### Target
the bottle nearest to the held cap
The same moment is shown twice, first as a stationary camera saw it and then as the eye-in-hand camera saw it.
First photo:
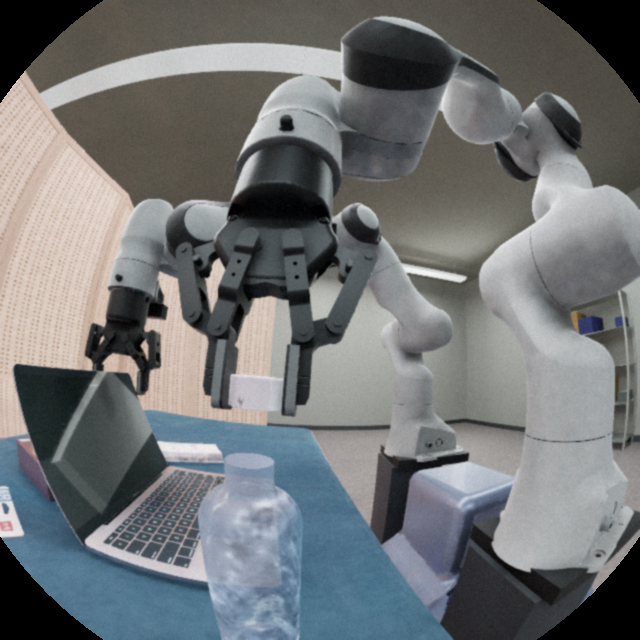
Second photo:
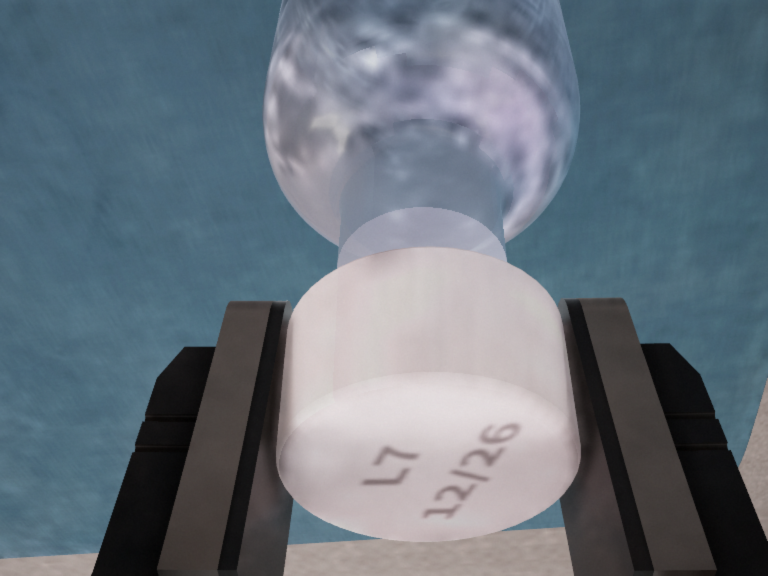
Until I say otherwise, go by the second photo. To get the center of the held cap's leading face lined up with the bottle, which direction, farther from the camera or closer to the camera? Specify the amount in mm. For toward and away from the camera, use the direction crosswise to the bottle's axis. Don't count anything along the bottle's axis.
farther, 15.6 mm
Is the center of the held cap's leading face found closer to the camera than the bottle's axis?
yes
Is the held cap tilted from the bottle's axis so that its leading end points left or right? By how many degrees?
left, 1 deg
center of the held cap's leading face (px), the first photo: x=256, y=406
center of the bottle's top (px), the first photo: x=249, y=460
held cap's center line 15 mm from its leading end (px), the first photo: x=258, y=380
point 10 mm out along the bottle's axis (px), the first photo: x=249, y=442
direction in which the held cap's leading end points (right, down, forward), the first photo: [-0.07, 0.98, -0.20]
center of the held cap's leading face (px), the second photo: x=424, y=343
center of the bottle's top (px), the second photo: x=422, y=272
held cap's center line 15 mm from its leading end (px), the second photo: x=428, y=454
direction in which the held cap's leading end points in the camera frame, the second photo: [0.00, -0.73, 0.68]
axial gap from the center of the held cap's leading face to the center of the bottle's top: 27.3 mm
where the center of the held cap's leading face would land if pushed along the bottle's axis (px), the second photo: x=420, y=193
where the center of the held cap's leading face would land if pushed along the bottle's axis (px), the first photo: x=254, y=452
